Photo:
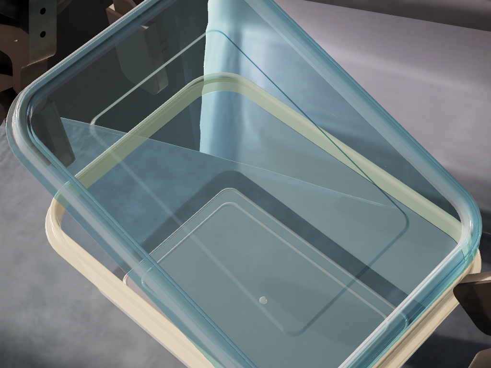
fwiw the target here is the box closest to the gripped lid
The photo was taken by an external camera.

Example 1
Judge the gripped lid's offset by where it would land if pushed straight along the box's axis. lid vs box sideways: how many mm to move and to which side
1 mm, right

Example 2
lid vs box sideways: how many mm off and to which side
1 mm, left

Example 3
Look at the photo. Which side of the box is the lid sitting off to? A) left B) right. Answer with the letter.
A

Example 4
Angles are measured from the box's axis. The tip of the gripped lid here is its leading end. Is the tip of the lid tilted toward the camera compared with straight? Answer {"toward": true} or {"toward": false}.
{"toward": false}

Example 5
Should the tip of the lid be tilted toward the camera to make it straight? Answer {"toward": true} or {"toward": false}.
{"toward": true}

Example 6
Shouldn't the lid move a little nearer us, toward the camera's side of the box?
No

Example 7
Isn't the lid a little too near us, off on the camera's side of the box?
Yes

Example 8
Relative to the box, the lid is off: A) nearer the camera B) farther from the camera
A

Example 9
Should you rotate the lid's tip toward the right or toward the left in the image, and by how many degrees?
Toward the right, 15°

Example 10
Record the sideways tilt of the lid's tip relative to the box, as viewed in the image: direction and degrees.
Left, 15°

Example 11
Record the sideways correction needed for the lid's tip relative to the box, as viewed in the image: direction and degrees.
Right, 15°
